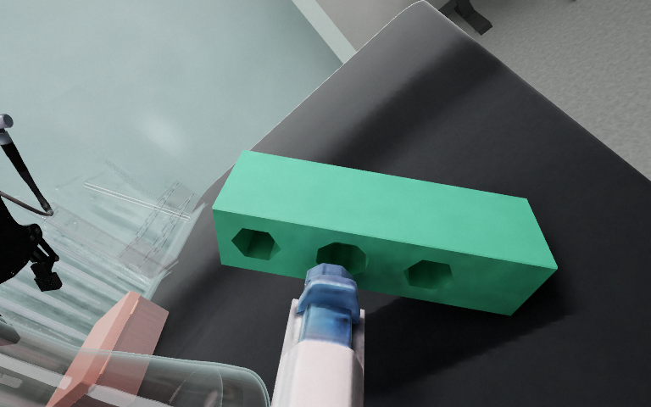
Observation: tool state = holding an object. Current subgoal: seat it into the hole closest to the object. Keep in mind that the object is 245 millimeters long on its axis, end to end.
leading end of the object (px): (329, 279)
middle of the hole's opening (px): (341, 260)
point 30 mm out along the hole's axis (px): (332, 338)
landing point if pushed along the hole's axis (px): (330, 269)
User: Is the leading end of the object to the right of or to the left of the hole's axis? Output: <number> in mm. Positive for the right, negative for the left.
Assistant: -3.7
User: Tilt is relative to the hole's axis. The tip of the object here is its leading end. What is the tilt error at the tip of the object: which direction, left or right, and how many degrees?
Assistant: Left, 2°
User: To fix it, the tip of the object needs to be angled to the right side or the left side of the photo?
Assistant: It needs to be angled to the right side.
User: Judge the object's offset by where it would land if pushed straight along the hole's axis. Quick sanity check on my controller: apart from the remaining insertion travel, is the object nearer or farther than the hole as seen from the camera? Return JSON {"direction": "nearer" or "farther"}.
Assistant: {"direction": "farther"}
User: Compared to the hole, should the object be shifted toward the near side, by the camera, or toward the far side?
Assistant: Toward the near side, 6.4 mm.
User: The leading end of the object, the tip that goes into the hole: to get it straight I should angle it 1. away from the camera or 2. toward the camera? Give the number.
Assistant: 2
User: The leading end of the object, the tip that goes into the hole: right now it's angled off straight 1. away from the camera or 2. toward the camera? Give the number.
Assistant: 1
